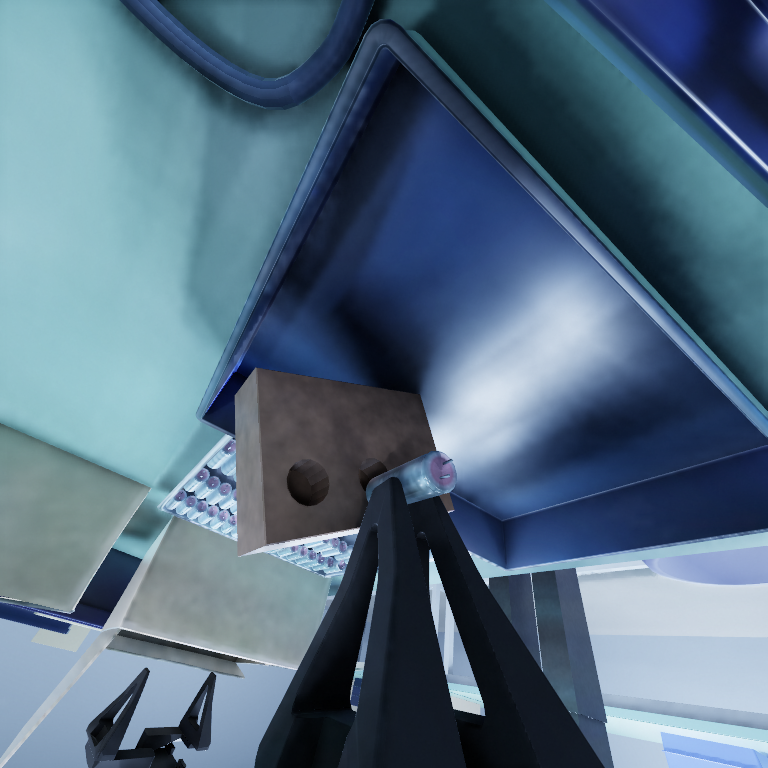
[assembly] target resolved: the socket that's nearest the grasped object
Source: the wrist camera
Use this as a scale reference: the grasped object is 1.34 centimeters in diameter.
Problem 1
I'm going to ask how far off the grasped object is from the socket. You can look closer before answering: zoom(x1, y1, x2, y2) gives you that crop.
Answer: zoom(300, 400, 490, 590)
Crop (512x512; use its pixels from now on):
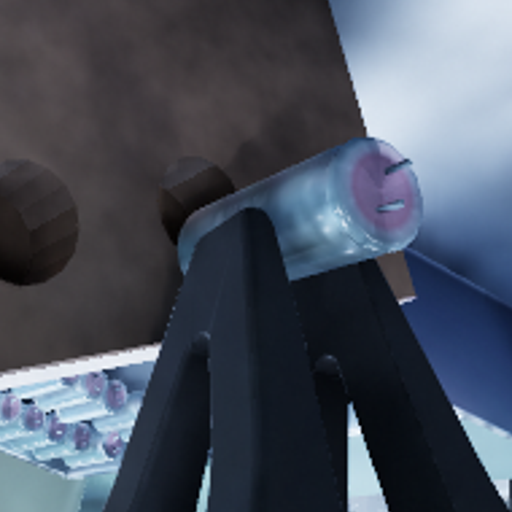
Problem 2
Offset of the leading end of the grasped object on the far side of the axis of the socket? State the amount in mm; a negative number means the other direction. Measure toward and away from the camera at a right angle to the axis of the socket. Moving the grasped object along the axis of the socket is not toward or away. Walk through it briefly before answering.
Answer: Leading end at (214, 253), socket at (202, 208)
Gap along the axis ≈ 3.8 mm
Pushed straight in, it lands at (199, 259)
Its miss has a component of 21.6 px to the near side
Scale that way ≈ 4.9 px/mm
Offset = 21.6 / 4.9 = 4.4 mm
=> -4.4
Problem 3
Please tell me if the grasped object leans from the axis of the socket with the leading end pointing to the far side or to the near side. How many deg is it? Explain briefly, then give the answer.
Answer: If it were straight, the grasped object would be seen about 41° from end-on
It's seen about 31° from end-on
Its back end leans 41 - 31 = 10° to the near side, so its leading end points to the far side
=> 10 deg to the far side
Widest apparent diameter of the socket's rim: 112 px
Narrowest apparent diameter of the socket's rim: 82 px
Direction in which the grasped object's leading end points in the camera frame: [-0.50, 0.43, 0.75]
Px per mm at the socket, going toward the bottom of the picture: 6.5
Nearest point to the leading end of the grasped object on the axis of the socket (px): (216, 202)
